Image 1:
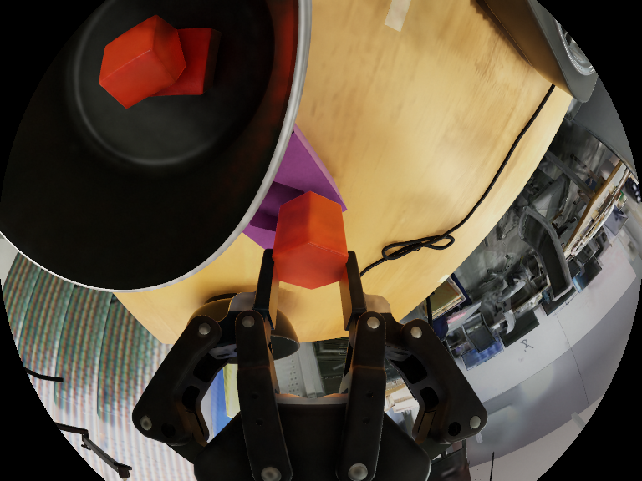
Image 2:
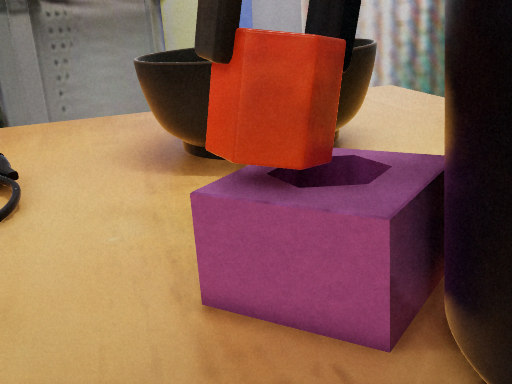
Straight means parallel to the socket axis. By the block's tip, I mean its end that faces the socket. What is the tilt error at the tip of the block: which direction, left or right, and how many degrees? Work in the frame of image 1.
Right, 10.2°
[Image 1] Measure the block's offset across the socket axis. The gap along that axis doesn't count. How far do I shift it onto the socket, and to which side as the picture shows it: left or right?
20.8 mm to the left
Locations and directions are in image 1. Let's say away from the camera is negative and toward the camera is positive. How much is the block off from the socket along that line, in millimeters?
-5.6 mm
